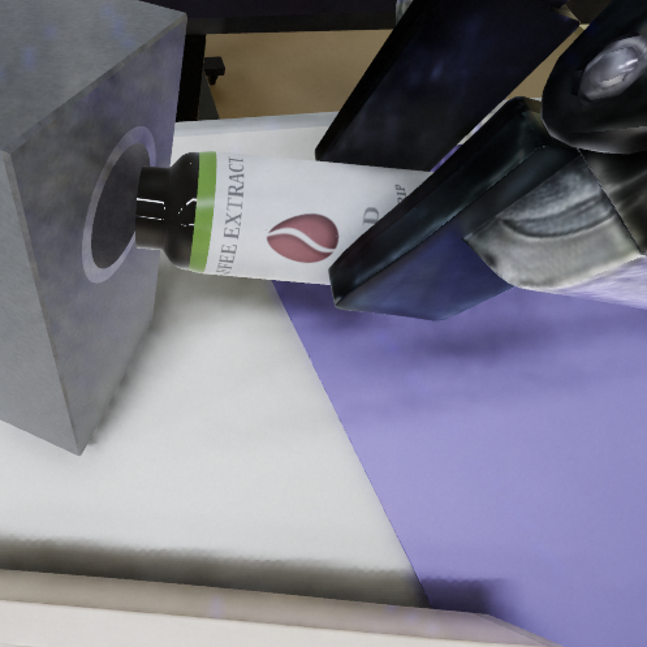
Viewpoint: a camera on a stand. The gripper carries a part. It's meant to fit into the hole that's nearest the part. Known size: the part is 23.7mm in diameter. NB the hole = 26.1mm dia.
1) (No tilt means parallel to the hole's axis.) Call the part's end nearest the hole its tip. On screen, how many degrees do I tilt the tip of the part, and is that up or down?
14°, up

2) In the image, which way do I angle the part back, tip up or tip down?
Tip up

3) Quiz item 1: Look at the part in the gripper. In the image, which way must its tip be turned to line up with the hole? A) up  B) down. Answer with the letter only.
A

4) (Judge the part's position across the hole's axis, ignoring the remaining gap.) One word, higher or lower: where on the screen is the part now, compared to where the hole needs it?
higher

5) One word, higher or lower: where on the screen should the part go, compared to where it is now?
lower

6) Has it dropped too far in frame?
No

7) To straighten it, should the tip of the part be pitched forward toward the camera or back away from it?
The tip should be pitched back away from the camera.

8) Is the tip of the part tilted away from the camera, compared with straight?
No

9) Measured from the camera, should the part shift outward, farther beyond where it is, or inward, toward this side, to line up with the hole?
Outward

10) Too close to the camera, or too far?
Too close.

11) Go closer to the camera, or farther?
Farther.
